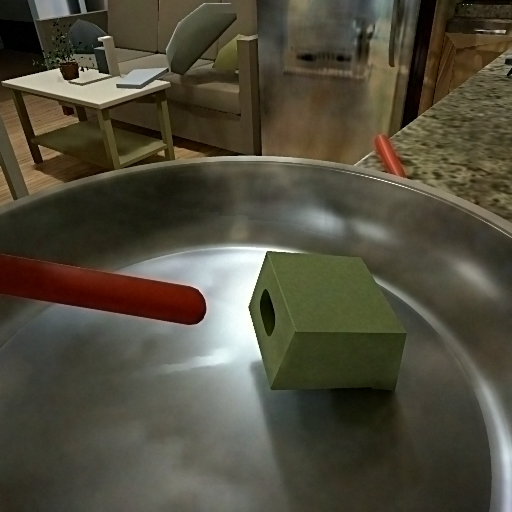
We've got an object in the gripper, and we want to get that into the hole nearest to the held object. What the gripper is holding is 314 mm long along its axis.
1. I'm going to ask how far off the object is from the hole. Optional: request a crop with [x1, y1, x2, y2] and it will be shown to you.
[50, 160, 360, 470]
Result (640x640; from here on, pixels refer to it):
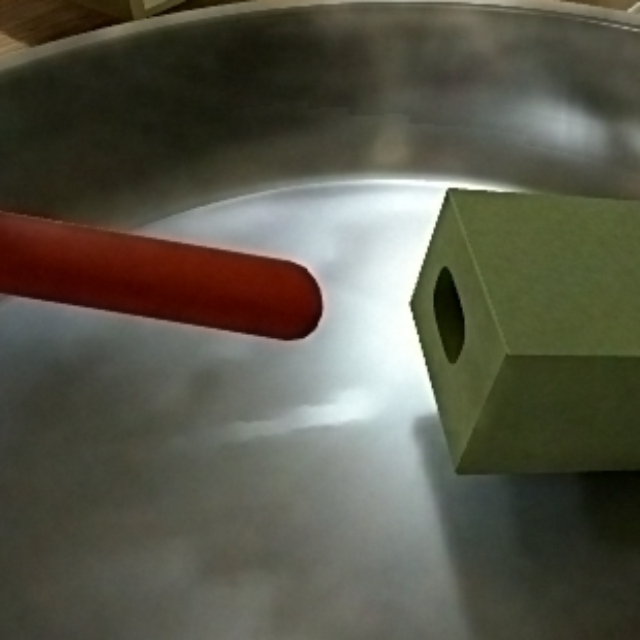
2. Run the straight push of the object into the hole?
No. Tilt the object's rear end 7° toward the bottom of the picture and 7° away from the viewer, pivoting on its leading end. Shift the object 6.8 mm away from the viewer. Then slide it straight in.
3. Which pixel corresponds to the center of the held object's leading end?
(318, 304)
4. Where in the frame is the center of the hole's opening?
(448, 314)
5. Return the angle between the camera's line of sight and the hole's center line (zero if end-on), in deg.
70°
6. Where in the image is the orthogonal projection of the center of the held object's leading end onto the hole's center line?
(310, 310)
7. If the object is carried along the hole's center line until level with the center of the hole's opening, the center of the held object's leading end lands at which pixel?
(460, 308)
